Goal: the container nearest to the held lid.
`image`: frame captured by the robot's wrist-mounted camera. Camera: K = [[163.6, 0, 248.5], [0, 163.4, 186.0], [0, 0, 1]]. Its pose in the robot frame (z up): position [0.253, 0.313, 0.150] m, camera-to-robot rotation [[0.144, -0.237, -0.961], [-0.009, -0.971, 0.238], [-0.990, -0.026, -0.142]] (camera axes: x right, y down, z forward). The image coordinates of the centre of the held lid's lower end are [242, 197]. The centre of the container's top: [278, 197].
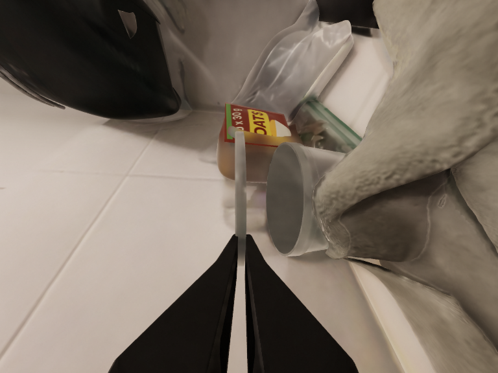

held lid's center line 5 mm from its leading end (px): [236, 197]
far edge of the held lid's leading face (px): [240, 197]
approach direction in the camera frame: [0.99, 0.03, 0.14]
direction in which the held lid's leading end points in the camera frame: [1.00, 0.00, 0.09]
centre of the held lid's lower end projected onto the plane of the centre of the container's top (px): [282, 197]
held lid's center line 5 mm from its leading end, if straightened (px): [236, 197]

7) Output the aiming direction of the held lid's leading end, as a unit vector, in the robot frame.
[0.06, 0.01, -1.00]

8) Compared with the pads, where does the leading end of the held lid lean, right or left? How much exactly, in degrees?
Unclear from this view: somewhere between 79 degrees right and 112 degrees right. A closer look or another angle would help.

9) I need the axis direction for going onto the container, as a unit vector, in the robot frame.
[0.00, 0.00, -1.00]

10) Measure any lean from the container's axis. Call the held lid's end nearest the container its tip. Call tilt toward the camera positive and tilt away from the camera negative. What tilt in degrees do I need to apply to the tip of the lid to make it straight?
-3°

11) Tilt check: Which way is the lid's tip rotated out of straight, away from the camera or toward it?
The tip is rotated 3° toward the camera.

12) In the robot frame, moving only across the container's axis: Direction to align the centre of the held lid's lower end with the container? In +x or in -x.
-x

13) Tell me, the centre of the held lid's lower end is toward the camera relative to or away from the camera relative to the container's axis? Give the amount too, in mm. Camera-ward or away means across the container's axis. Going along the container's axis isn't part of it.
Can't tell exactly from this view: somewhere between 21.0 mm toward and 7.0 mm toward. I'd look again from closer, or from another side.
